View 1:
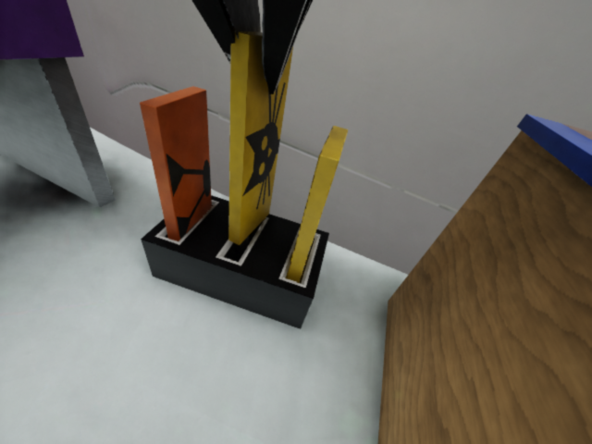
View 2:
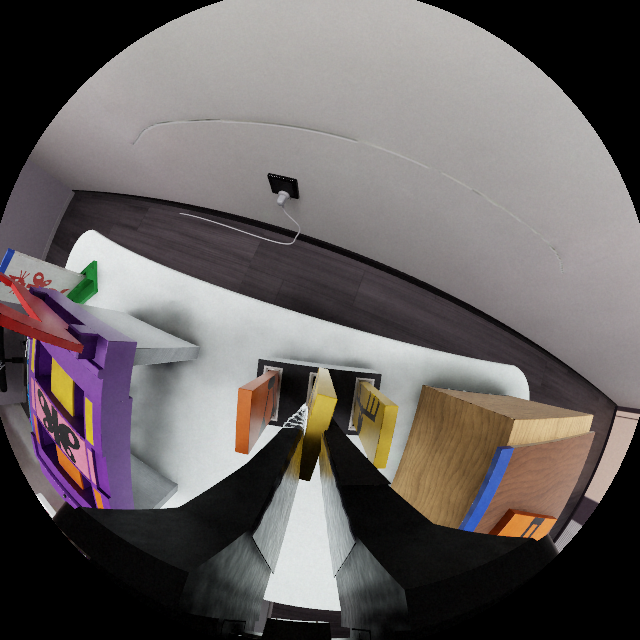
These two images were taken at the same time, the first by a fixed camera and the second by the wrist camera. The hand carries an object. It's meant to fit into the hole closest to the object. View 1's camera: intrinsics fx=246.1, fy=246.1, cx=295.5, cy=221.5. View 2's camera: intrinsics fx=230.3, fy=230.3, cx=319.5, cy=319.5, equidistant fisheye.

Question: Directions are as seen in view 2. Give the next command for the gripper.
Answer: Roll the object 9° counterclockwise, as seen from its tail end. Move the object 0.9 mm left and 8.0 mm down in the image. Then guide it straight in.
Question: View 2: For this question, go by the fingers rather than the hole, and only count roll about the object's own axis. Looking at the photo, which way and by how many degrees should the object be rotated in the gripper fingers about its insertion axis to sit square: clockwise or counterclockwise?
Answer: counterclockwise, 13°
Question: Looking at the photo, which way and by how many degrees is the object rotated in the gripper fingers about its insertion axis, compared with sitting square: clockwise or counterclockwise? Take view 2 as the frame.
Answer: clockwise, 13°
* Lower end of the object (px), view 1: [250, 226]
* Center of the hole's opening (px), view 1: [245, 235]
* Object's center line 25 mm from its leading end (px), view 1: [253, 190]
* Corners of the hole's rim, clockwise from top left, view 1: [249, 213], [265, 218], [239, 262], [220, 255]
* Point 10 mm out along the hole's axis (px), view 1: [246, 222]
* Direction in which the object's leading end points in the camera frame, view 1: [-0.18, 0.76, 0.63]
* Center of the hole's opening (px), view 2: [316, 400]
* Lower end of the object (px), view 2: [317, 390]
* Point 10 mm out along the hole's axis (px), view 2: [315, 404]
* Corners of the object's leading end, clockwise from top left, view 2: [319, 366], [328, 369], [315, 412], [306, 410]
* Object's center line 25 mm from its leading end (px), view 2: [316, 398]
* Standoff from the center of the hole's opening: 0.6 mm
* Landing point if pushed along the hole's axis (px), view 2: [317, 390]
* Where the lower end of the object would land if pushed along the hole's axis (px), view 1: [250, 226]
